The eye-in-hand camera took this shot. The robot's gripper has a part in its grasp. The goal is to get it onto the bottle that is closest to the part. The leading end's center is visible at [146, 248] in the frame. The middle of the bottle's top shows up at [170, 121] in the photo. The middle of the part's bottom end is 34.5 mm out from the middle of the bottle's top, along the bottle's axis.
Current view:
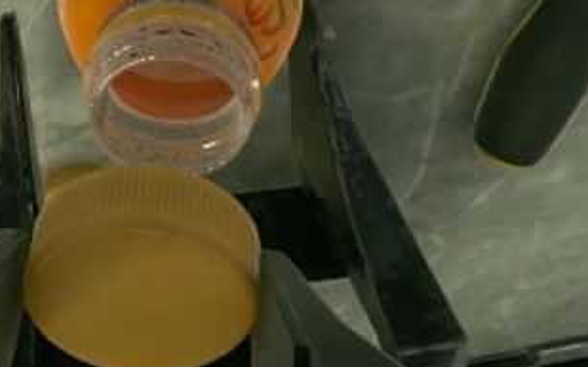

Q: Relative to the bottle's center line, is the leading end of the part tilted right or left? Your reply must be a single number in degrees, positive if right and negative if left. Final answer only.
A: 1
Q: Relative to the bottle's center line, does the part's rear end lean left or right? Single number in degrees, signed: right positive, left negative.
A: -1
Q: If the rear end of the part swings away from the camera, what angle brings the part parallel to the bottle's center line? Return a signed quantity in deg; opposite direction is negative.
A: 1
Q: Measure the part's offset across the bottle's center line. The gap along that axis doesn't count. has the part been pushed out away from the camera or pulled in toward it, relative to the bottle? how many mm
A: pushed out away from the camera, 2 mm
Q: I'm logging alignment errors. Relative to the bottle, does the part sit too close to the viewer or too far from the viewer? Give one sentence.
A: It sits too far from the viewer.
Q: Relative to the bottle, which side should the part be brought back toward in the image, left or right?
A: Right
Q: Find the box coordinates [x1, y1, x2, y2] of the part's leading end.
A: [34, 164, 259, 320]
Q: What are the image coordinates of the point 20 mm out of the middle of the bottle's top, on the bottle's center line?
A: [164, 186]
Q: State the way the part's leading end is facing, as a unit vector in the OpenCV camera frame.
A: [0.04, -0.59, 0.81]
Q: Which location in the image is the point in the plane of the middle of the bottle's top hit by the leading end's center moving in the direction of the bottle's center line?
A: [158, 127]
